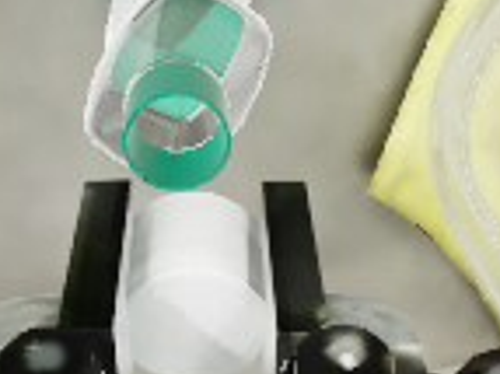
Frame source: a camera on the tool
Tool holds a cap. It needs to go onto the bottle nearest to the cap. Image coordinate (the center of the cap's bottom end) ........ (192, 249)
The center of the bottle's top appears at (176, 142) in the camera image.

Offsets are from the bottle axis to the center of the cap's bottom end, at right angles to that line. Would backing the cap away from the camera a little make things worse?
Yes
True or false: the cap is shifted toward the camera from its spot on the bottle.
False
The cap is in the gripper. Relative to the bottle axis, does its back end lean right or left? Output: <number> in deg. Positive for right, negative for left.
0
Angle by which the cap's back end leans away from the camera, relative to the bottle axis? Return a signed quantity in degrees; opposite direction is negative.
8
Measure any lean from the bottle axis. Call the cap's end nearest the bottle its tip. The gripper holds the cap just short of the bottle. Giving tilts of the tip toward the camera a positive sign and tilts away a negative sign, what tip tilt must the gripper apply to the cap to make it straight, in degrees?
-8°
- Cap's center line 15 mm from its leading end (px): (193, 313)
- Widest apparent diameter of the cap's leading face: 143 px
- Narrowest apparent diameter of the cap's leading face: 112 px
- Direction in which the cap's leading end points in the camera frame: [-0.10, -0.60, 0.79]
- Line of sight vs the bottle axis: 24 degrees
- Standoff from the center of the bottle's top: 31.1 mm
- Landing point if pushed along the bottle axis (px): (189, 165)
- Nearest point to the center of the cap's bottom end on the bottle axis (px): (177, 223)
